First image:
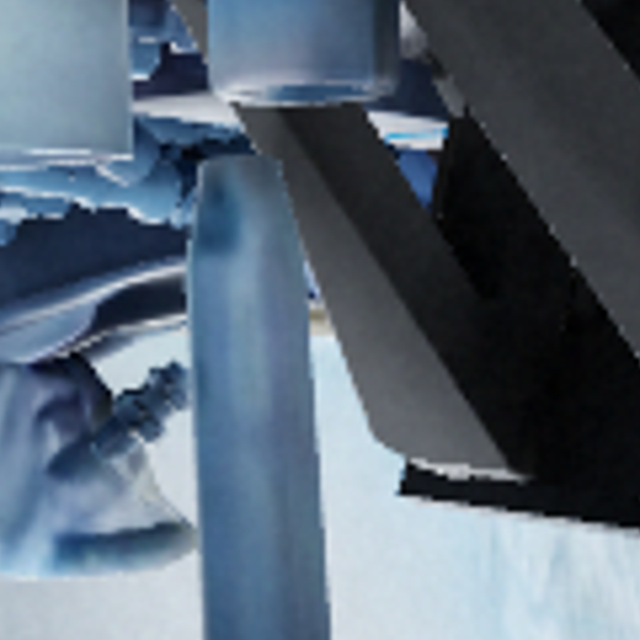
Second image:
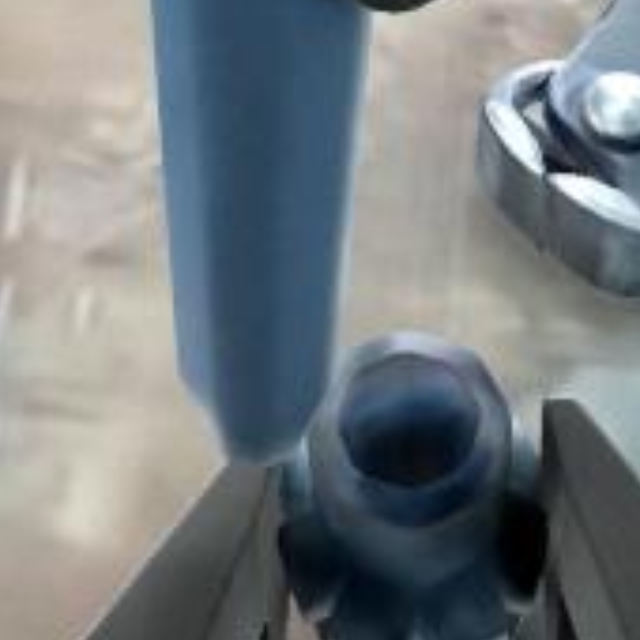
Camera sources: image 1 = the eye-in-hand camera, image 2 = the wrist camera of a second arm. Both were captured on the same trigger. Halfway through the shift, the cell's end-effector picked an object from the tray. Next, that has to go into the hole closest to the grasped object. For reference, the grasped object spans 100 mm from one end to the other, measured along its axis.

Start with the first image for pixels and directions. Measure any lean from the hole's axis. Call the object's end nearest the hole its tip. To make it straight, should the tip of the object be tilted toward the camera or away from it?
The tip should be tilted 6° toward the camera.

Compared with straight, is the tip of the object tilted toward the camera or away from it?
The tip is tilted 6° away from the camera.

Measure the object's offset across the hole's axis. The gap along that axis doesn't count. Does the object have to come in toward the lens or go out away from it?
in

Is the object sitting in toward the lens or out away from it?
out

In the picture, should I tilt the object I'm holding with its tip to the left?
No

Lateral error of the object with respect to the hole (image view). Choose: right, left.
Left
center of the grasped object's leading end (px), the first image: (239, 162)
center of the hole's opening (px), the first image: (305, 92)
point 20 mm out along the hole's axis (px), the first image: (313, 344)
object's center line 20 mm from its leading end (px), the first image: (252, 395)
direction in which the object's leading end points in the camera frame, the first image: [-0.06, -0.99, 0.16]
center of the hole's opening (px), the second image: (408, 418)
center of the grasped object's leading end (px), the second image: (257, 422)
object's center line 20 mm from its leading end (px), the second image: (259, 251)
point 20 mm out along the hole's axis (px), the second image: (403, 272)
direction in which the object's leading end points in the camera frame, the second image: [-0.09, 0.72, 0.68]
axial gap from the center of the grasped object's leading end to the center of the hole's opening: 5 mm
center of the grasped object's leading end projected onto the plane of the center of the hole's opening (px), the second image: (264, 451)
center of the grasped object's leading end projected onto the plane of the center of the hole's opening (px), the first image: (237, 108)
